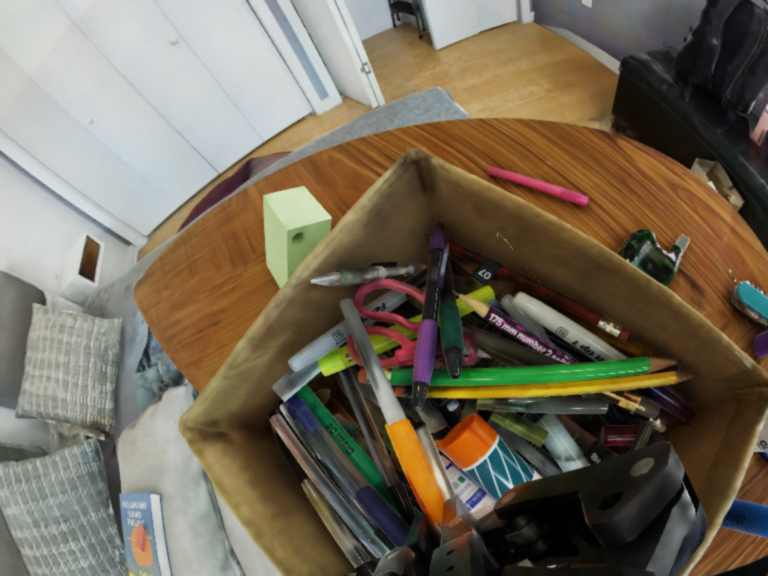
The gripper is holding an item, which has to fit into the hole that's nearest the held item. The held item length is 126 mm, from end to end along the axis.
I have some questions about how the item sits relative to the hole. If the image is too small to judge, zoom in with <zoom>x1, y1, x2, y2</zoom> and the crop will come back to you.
<zoom>270, 200, 430, 360</zoom>
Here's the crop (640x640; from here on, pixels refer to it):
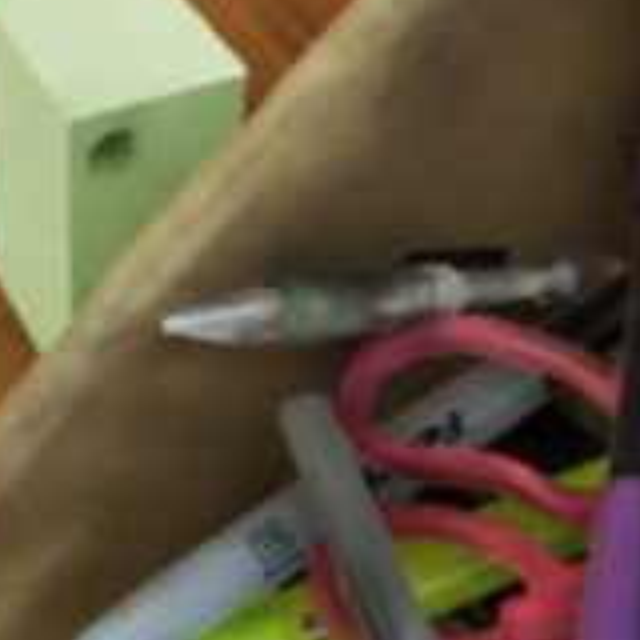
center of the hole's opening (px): (115, 152)
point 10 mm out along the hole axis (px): (140, 187)
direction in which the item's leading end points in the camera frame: [-0.37, -0.74, 0.56]
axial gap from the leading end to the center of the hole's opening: 0.066 m
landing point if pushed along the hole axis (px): (108, 141)
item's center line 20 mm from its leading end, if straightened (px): (379, 511)
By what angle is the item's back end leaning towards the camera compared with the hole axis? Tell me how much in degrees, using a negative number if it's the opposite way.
+5.0
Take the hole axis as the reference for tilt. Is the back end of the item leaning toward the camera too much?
Yes
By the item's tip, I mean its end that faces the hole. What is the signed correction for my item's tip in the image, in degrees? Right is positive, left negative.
-11.8°
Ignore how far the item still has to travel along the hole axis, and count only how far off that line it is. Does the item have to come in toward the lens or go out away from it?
out
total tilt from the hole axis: 12.8°
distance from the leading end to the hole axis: 0.003 m
